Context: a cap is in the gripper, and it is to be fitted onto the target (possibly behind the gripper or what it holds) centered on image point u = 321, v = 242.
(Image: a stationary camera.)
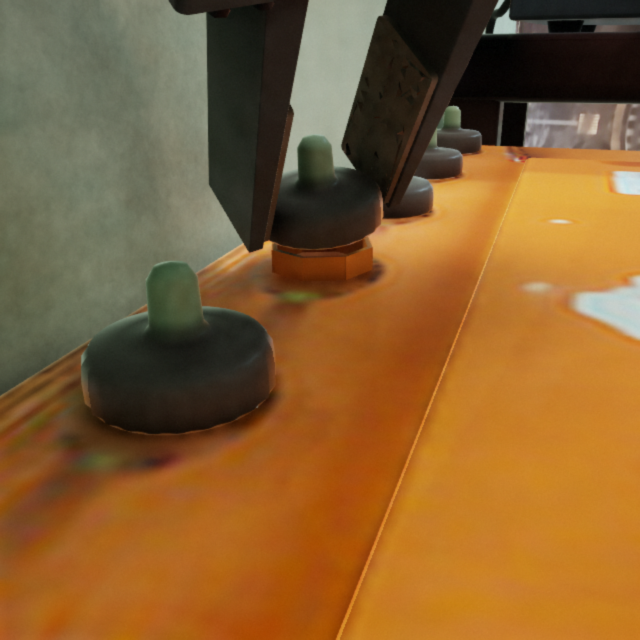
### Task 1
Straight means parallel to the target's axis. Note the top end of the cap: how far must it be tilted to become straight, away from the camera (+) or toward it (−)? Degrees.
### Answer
11°

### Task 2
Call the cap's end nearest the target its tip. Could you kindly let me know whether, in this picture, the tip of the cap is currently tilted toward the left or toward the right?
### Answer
The tip is tilted toward the right.

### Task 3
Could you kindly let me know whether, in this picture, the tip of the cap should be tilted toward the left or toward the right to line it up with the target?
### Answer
The tip should be tilted toward the left.
